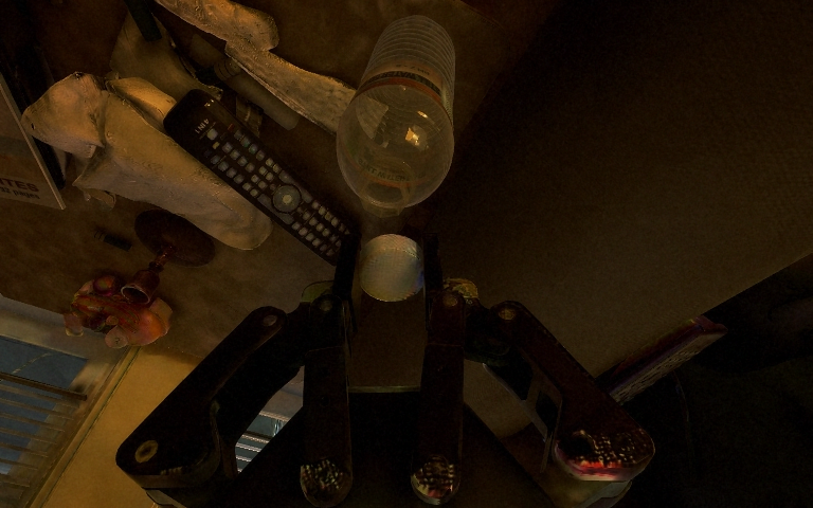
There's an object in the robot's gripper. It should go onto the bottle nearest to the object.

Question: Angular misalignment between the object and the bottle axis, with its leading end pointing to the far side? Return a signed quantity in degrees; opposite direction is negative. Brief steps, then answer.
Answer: If it were straight, the object would be seen about 46° from end-on
It's seen about 37° from end-on
Its tail end leans 46 - 37 = 9° to the near side, so its leading end points to the far side
Final answer: 9

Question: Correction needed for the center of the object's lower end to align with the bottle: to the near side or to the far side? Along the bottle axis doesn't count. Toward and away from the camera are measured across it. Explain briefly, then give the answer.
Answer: Leading end at [392, 262], bottle at [382, 199]
Gap along the axis ≈ 34.3 mm
Pushed straight on, it lands at [400, 212]
Its miss has a component of 9.1 px to the far side
Scale that way ≈ 1.62 px/mm
Offset = 9.1 / 1.62 = 5.6 mm
Final answer: Near side

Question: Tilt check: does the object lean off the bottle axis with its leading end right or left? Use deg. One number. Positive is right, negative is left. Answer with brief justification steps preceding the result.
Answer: Leading end at [392, 262]
10 mm back along its center line: [391, 276]
If it were straight, that would be at [389, 279]
The difference has a component of 2.0 px right
At about 2.41 px/mm, that's 2.0 / 2.41 = 0.8 mm
Its tail end leans asin(0.8 / 10) = 5° that way, so its leading end points left
Final answer: -5
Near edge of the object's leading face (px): [397, 234]
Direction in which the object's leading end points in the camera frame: [-0.01, -0.59, 0.81]
